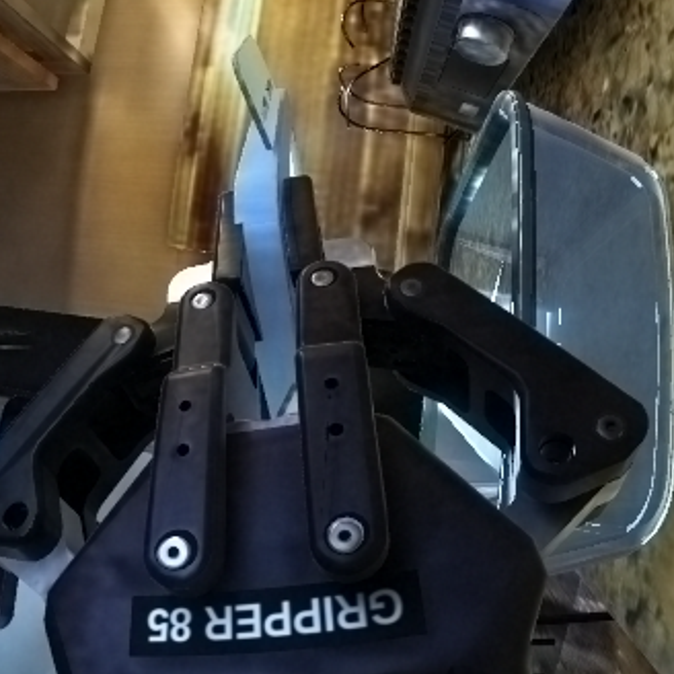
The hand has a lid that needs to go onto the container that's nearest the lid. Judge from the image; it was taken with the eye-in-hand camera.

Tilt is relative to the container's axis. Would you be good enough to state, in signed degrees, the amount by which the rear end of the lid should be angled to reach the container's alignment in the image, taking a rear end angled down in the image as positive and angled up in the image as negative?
-14.1°
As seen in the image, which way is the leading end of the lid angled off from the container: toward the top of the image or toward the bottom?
top
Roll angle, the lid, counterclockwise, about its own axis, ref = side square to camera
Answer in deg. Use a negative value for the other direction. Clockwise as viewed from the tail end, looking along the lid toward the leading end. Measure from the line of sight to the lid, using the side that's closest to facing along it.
-31.9
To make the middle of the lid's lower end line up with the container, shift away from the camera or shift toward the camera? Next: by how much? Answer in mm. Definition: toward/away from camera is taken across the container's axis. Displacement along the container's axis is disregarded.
Unclear from this view: probably between 27.0 mm toward and 8.0 mm toward. I'd look again from closer, or from another side.
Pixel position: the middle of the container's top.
(454, 356)
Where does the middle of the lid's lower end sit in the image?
(316, 321)
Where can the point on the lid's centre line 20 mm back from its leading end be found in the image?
(267, 328)
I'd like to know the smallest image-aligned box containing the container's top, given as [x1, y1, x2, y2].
[407, 50, 511, 618]
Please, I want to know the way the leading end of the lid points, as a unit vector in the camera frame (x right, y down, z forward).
[0.99, -0.14, -0.04]
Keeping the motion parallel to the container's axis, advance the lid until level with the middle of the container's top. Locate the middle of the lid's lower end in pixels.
(451, 336)
